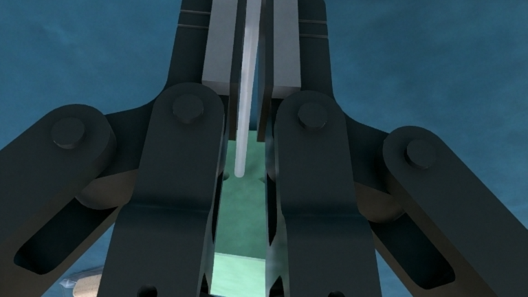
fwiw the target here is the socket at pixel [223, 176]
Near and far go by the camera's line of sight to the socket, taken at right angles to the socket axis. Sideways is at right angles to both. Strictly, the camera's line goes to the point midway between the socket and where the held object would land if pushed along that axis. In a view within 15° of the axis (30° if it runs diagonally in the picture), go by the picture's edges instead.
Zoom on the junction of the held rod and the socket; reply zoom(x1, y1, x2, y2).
zoom(200, 110, 300, 210)
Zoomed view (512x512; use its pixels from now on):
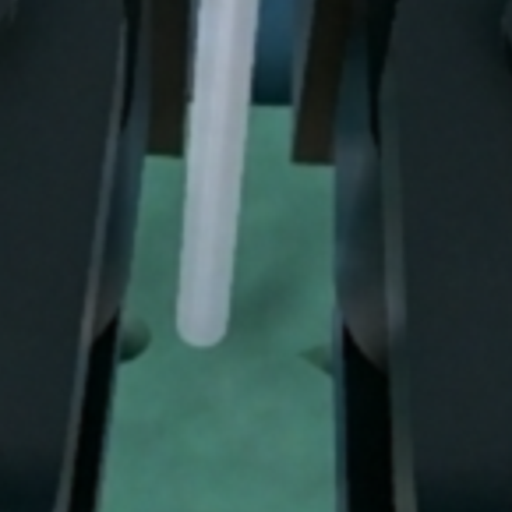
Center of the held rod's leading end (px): [201, 327]
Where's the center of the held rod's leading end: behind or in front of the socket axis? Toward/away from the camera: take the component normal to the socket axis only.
In front
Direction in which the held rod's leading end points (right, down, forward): [-0.09, 0.53, 0.84]
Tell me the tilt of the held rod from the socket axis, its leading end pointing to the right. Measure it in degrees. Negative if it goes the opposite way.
-11
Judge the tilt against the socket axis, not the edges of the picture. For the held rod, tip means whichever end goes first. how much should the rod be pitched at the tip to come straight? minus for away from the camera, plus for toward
+13°
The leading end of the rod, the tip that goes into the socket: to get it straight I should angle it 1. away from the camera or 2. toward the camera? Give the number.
2
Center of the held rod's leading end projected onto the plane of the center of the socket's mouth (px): [210, 352]
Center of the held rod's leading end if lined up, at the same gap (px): [112, 315]
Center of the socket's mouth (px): [122, 339]
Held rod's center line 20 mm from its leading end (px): [211, 207]
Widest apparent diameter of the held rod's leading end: 51 px
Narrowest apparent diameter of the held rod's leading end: 44 px
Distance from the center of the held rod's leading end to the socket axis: 8.6 mm
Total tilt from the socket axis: 17°
